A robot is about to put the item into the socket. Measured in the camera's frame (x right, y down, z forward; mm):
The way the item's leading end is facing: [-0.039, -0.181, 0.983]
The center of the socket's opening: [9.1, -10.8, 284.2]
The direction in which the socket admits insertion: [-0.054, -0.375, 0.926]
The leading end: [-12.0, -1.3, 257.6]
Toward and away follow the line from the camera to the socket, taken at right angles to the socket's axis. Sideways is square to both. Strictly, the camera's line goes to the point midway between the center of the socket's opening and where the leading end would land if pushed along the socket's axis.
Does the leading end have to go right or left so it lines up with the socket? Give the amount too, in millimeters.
right, 22.3 mm
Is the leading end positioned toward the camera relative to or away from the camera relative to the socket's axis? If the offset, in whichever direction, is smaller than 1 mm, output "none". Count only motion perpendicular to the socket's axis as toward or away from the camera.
toward
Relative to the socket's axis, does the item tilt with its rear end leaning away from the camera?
no
